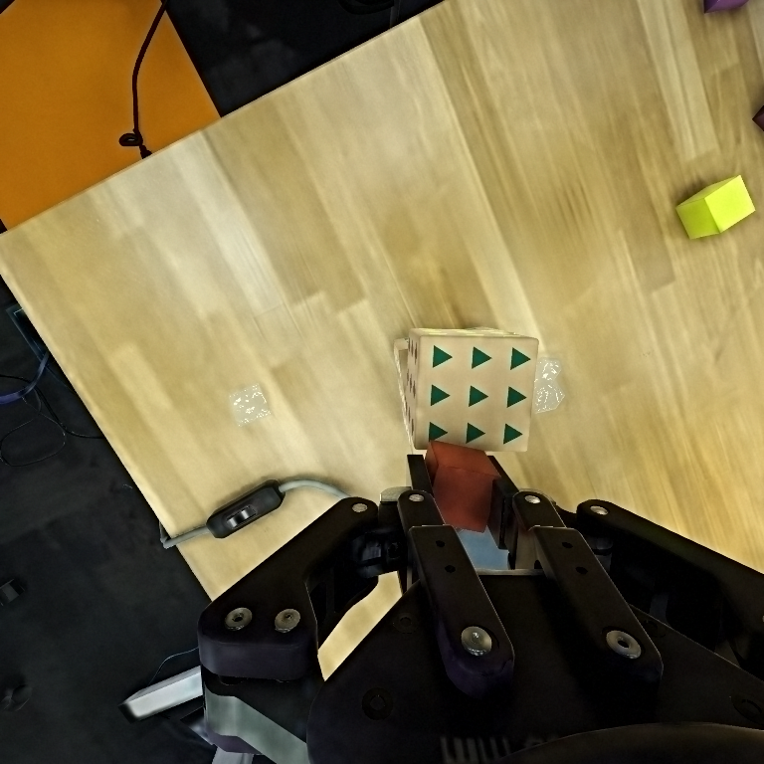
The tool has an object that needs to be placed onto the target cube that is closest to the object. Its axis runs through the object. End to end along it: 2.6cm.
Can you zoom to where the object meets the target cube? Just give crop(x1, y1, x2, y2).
crop(280, 260, 660, 640)
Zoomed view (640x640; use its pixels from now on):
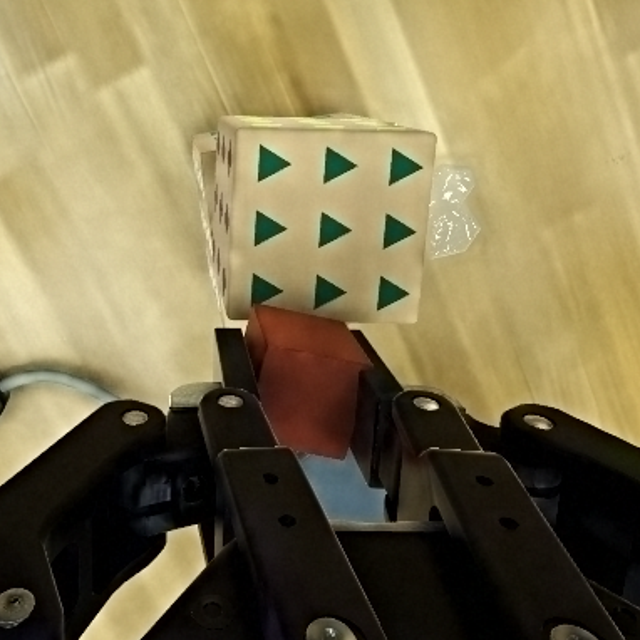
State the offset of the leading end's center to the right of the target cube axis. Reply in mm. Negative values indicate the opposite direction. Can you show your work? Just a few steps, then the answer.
Leading end at (286, 353), target cube at (330, 230)
Gap along the axis ≈ 6.8 mm
Pushed straight on, it lands at (282, 343)
Its miss has a component of 43.8 px left
Scale that way ≈ 3.64 px/mm
Offset = 43.8 / 3.64 = 12.0 mm
Answer: -12.0
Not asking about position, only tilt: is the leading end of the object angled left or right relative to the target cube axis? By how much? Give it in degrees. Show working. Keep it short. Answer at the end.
Leading end at (286, 353)
20 mm back along its center line: (301, 391)
If it were straight, that would be at (303, 389)
The difference has a component of 1.3 px left
At about 4.19 px/mm, that's 1.3 / 4.19 = 0.3 mm
Its tail end leans asin(0.3 / 20) = 1° that way, so its leading end points right
Answer: 1 deg right
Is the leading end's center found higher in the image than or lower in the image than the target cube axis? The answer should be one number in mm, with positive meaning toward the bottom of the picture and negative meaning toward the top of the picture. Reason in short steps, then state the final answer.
Leading end at (286, 353), target cube at (330, 230)
Gap along the axis ≈ 6.8 mm
Pushed straight on, it lands at (282, 343)
Its miss has a component of 112.8 px toward the bottom of the picture
Scale that way ≈ 3.49 px/mm
Offset = 112.8 / 3.49 = 32.3 mm
Answer: +32.3
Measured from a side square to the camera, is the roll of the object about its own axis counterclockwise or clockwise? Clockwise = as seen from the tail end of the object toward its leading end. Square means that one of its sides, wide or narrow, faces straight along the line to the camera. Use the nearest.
clockwise
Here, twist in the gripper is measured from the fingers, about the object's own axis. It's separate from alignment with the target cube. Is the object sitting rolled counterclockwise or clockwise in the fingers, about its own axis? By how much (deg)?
12 deg clockwise
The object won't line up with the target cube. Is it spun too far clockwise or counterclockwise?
It's spun 11° too far clockwise.
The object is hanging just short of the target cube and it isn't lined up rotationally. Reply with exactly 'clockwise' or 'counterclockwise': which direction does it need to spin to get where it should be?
counterclockwise
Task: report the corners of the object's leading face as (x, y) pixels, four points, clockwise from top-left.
(252, 301), (345, 321), (319, 404), (230, 385)
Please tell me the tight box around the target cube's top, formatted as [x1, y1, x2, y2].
[227, 128, 439, 325]
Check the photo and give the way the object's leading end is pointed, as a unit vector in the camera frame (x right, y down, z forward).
[0.00, -0.23, 0.97]
